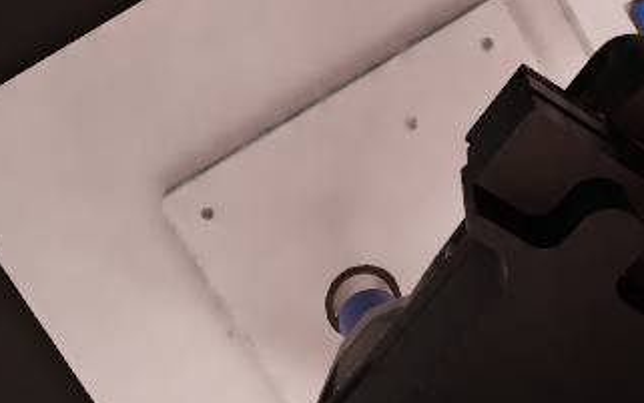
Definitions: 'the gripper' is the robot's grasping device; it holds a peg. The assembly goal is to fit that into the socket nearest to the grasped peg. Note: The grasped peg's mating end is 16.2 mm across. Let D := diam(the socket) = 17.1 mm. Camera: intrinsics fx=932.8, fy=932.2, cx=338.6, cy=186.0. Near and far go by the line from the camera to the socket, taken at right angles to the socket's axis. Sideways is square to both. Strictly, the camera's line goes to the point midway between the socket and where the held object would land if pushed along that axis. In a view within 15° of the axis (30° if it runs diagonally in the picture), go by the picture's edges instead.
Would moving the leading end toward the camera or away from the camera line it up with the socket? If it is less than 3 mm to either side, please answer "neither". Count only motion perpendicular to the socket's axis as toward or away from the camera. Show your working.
Leading end at (371, 319), socket at (363, 303)
Gap along the axis ≈ 31.8 mm
Pushed straight in, it lands at (356, 290)
Its miss has a component of 15.4 px toward the camera
Scale that way ≈ 3.45 px/mm
Offset = 15.4 / 3.45 = 4.5 mm
Answer: Away
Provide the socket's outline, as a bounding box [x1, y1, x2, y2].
[333, 274, 393, 333]
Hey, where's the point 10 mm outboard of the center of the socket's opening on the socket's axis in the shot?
(368, 312)
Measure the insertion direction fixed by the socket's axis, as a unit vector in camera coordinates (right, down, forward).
[-0.10, -0.12, 0.99]
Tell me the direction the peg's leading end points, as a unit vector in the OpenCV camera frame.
[-0.12, -0.18, 0.98]
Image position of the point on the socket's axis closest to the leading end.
(379, 334)
